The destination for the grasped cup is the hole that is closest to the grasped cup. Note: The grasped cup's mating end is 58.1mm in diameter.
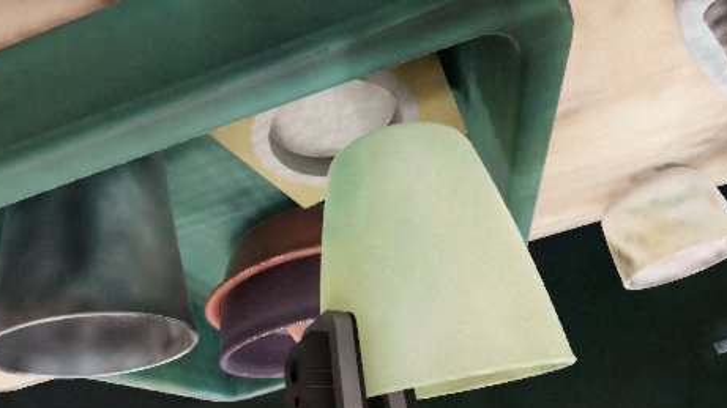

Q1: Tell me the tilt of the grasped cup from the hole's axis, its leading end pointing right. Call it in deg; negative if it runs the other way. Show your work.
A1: Leading end at (398, 164)
50 mm back along its center line: (426, 292)
If it were straight, that would be at (437, 286)
The difference has a component of 11.4 px left
At about 3.0 px/mm, that's 11.4 / 3.0 = 3.8 mm
Its back end leans asin(3.8 / 50) = 4° that way, so its leading end points right
Answer: 4
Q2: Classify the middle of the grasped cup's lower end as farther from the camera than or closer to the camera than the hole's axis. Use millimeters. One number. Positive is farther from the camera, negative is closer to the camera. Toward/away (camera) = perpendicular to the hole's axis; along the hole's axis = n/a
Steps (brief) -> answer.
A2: Leading end at (398, 164), hole at (337, 134)
Gap along the axis ≈ 36.0 mm
Pushed straight in, it lands at (375, 91)
Its miss has a component of 29.6 px closer to the camera
Scale that way ≈ 1.7 px/mm
Offset = 29.6 / 1.7 = 17.4 mm
Answer: -17.4
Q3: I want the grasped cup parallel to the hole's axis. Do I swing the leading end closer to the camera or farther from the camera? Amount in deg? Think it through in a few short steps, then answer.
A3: Leading end at (398, 164)
50 mm back along its center line: (426, 292)
If it were straight, that would be at (437, 286)
The difference has a component of 4.0 px farther from the camera
At about 1.0 px/mm, that's 4.0 / 1.0 = 4.0 mm
Its back end leans asin(4.0 / 50) = 5° that way, so its leading end points closer to the camera
Answer: 5° farther
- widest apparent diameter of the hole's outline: 136 px
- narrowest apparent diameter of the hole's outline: 93 px
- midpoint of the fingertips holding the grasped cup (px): (345, 347)
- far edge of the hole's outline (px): (351, 172)
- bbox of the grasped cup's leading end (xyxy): [327, 118, 469, 199]
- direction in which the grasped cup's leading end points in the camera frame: [-0.18, -0.94, 0.29]
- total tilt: 6°
